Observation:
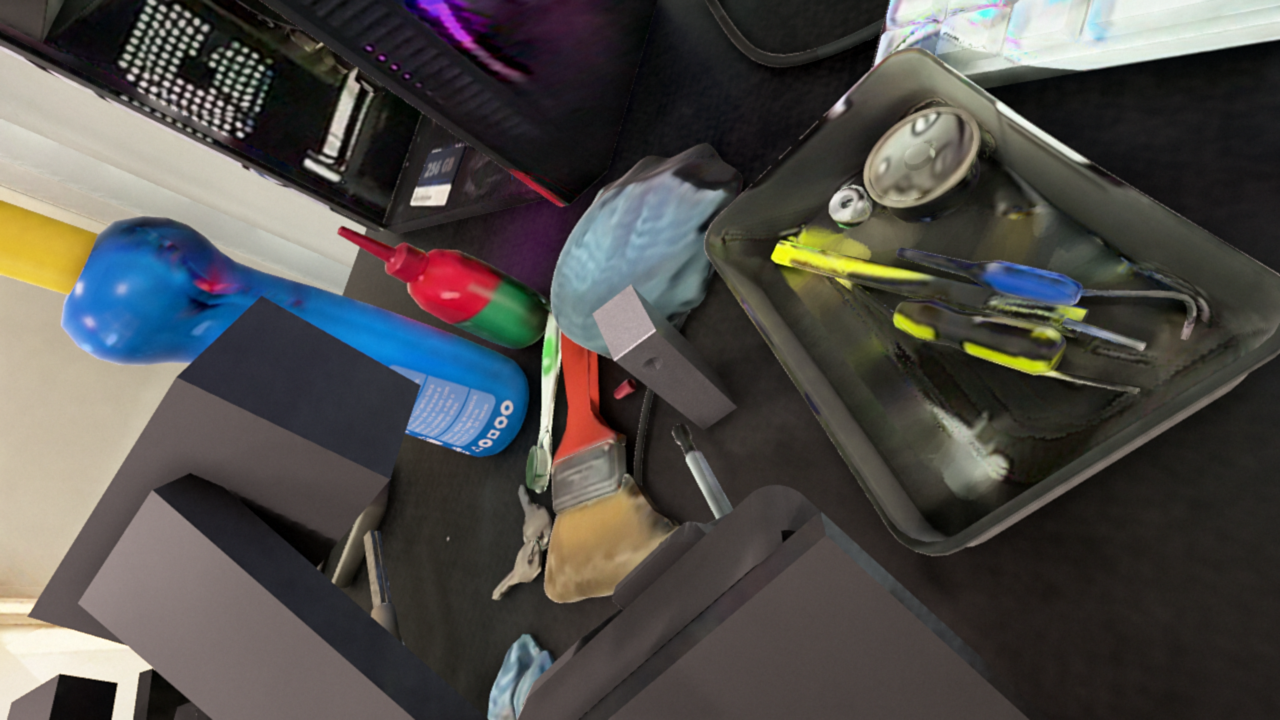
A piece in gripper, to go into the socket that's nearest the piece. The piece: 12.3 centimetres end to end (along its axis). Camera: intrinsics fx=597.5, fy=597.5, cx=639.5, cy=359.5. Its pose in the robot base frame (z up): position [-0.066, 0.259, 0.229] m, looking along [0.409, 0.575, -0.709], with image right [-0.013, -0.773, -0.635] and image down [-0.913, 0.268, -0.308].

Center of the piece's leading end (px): (679, 428)
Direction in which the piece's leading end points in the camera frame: [-0.31, -0.58, 0.75]
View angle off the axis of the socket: 53 degrees
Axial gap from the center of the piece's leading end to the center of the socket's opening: 25.0 mm
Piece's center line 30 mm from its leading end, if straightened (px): (713, 497)
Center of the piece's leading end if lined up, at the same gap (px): (677, 414)
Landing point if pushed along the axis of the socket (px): (654, 379)

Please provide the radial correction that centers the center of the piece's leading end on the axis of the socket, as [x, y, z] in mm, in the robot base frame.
[2.4, -5.0, 7.6]

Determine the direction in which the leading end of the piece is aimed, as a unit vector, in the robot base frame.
[0.84, 0.52, -0.16]

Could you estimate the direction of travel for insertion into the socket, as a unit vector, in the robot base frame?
[0.90, 0.44, 0.00]

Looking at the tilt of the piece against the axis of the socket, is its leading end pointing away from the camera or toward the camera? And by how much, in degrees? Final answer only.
Away, 11 degrees

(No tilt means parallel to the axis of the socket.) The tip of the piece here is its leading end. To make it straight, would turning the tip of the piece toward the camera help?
Yes

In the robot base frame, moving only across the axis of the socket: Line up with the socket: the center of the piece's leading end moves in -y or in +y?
-y

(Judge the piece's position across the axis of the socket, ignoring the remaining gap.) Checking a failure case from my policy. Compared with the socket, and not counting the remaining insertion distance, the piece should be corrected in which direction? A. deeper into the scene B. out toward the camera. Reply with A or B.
B

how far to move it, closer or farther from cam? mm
closer, 9.2 mm

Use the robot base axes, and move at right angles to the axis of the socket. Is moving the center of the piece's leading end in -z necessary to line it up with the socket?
No
